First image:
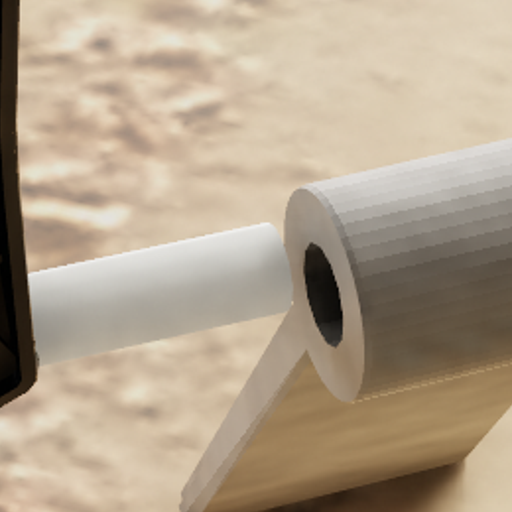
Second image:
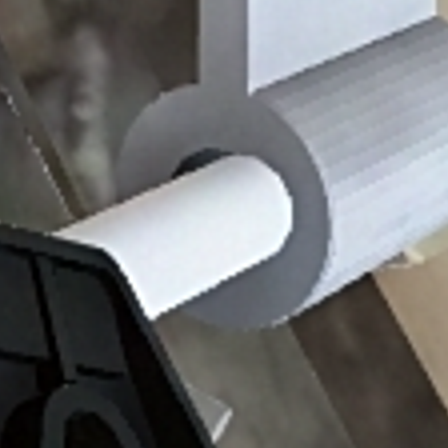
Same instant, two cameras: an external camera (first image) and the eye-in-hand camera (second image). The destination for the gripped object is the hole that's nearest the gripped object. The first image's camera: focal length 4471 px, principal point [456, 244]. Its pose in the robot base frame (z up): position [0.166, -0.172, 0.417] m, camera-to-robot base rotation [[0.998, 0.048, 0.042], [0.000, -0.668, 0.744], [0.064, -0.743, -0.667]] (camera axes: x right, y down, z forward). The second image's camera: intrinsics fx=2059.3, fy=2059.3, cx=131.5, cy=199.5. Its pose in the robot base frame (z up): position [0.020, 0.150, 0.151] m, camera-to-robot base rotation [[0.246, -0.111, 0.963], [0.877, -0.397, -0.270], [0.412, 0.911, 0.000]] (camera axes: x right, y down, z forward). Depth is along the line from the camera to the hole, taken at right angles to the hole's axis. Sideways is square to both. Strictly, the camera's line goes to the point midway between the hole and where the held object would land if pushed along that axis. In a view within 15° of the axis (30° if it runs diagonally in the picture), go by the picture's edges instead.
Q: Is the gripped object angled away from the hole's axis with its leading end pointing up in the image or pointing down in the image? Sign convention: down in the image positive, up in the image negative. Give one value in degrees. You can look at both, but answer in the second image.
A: 0.2
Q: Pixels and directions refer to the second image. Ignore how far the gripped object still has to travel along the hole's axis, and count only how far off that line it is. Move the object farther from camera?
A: Yes
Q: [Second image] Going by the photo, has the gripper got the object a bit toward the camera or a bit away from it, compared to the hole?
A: A bit toward the camera, 4.1 mm.
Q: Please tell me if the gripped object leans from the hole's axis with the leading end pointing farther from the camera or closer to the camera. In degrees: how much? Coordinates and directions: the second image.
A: Farther, 1.2 degrees
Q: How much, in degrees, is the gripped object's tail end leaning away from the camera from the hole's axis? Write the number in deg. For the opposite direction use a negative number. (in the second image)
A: -1.2
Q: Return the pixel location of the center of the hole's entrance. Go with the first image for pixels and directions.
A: [323, 295]
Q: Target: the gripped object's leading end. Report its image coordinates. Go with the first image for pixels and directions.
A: [277, 267]
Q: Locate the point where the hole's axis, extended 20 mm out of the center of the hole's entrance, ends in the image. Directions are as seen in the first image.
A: [105, 346]
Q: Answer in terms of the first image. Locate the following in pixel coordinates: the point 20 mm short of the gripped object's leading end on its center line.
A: [57, 314]
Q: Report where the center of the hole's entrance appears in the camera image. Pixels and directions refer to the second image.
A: [219, 208]
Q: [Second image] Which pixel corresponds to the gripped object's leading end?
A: [244, 207]
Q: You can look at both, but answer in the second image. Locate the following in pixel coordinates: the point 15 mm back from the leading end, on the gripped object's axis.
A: [130, 262]
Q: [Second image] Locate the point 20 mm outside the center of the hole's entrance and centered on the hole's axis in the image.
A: [62, 285]
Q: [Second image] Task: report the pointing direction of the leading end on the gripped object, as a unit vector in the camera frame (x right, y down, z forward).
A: [0.55, -0.24, 0.80]
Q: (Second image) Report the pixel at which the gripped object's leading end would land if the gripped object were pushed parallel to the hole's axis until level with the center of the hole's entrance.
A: [263, 197]
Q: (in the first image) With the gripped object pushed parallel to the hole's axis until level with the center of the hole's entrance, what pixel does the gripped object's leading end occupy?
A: [306, 260]
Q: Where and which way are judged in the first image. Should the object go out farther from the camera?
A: No
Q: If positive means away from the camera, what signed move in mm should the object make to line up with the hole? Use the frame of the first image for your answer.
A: -2.5 mm
